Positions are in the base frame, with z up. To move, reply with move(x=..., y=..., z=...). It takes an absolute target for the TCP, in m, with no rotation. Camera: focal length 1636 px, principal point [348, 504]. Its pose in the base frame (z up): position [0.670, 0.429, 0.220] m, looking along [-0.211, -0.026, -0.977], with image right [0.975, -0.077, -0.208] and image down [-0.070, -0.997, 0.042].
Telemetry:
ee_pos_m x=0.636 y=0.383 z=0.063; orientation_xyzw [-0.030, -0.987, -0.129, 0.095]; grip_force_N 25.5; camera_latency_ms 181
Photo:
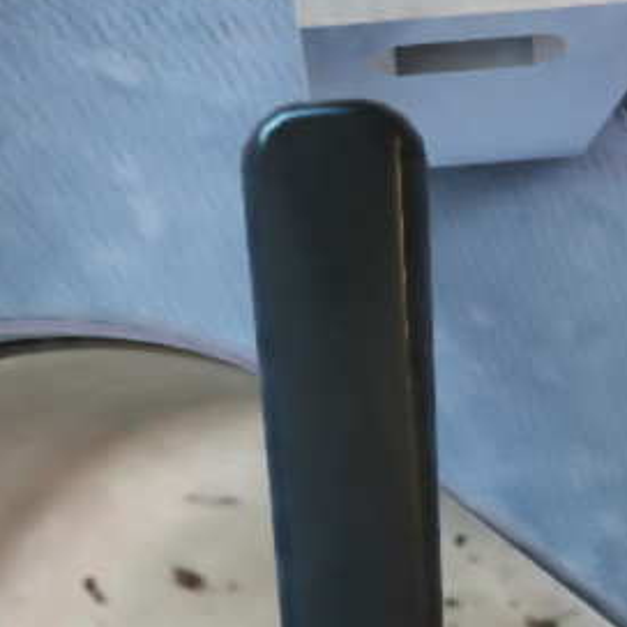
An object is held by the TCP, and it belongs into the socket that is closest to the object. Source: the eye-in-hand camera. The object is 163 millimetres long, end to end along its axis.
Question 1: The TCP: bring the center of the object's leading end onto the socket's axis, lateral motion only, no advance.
move(x=0.649, y=0.383, z=0.058)
